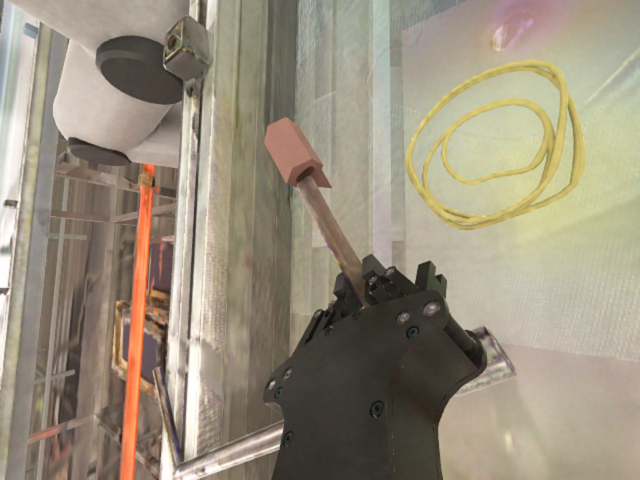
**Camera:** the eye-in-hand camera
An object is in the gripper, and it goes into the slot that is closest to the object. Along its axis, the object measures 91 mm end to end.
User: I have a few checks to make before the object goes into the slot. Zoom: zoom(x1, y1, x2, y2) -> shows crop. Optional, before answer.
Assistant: zoom(270, 160, 380, 270)
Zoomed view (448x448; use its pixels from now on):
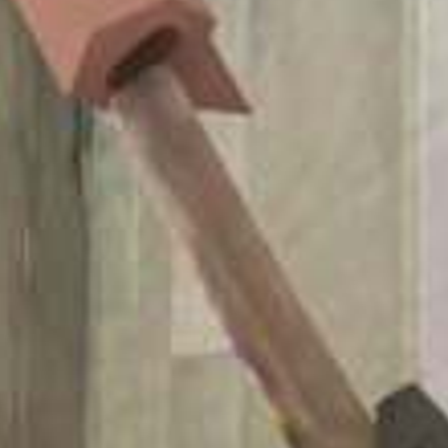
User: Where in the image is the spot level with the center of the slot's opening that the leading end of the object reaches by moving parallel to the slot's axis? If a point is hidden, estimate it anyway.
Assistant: (134, 82)
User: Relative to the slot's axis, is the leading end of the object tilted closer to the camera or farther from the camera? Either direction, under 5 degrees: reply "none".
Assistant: closer
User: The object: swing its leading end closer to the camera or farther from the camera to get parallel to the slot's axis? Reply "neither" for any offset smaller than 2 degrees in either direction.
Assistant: farther
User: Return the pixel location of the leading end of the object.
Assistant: (136, 85)
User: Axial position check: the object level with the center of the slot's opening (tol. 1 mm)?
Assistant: yes
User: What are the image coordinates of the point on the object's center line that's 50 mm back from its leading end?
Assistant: (290, 353)
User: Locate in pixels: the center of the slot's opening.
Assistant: (142, 59)
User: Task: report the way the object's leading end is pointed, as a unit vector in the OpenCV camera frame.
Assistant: [-0.48, -0.85, 0.22]
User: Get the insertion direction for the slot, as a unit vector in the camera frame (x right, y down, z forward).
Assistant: [-0.44, -0.81, 0.38]
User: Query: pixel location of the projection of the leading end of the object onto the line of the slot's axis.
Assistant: (144, 62)
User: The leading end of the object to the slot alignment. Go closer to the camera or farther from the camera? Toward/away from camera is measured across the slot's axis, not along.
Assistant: closer
